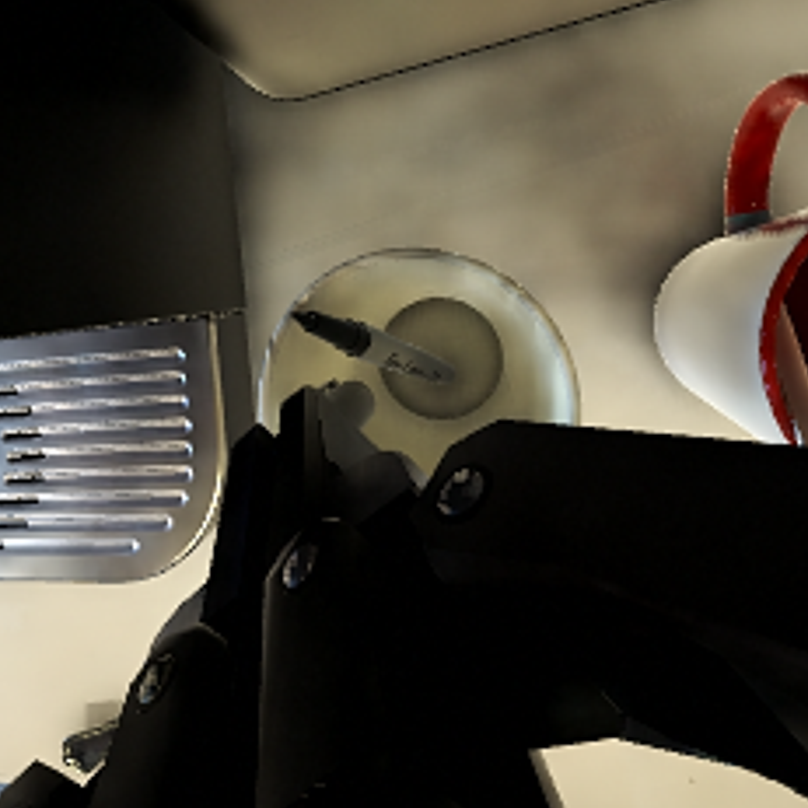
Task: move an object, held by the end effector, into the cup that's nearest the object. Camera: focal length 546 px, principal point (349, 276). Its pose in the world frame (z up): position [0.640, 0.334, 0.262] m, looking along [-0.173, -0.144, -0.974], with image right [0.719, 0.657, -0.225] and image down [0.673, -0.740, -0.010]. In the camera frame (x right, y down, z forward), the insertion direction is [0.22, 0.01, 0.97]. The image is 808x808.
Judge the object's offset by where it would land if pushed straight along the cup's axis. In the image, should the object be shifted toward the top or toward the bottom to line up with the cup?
Toward the bottom
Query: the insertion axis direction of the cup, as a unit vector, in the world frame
[0.00, 0.00, -1.00]
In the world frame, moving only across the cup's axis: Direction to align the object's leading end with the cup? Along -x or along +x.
+x
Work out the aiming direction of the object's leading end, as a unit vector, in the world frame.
[0.02, -0.06, -1.00]
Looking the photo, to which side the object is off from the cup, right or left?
Left
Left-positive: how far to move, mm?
-13 mm
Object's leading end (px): (352, 403)
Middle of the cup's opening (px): (409, 406)
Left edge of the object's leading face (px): (329, 402)
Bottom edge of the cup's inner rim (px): (409, 558)
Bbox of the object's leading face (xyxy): [329, 380, 375, 427]
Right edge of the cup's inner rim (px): (571, 414)
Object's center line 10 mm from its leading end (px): (344, 410)
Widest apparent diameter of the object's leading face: 48 px
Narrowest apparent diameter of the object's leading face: 45 px
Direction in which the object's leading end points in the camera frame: [0.20, 0.06, 0.98]
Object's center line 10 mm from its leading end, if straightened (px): (343, 413)
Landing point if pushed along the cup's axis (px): (364, 392)
